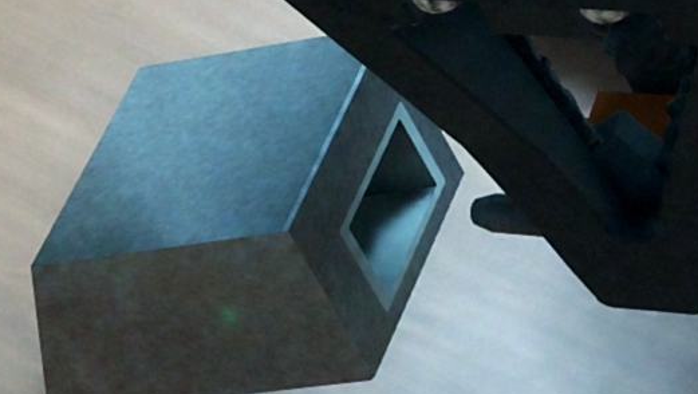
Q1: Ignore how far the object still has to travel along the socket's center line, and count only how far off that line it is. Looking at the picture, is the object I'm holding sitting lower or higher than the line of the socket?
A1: higher

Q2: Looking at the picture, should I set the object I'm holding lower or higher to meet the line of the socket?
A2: lower

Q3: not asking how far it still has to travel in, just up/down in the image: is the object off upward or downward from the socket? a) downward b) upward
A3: b

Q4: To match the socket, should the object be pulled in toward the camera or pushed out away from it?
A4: Pushed out

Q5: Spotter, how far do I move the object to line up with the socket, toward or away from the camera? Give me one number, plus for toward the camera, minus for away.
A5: -2.2 mm

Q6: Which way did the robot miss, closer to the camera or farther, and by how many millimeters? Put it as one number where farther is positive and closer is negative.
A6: -2.2 mm

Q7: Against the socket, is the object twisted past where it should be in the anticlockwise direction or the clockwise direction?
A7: anticlockwise

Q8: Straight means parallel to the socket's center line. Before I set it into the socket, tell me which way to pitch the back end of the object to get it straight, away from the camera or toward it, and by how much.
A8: Toward the camera by 8°

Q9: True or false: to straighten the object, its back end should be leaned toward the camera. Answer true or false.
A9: true

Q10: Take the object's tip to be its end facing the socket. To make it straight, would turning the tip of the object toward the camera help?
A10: No

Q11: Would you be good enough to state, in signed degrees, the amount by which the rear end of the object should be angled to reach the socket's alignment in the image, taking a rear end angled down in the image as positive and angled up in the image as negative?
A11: -12°
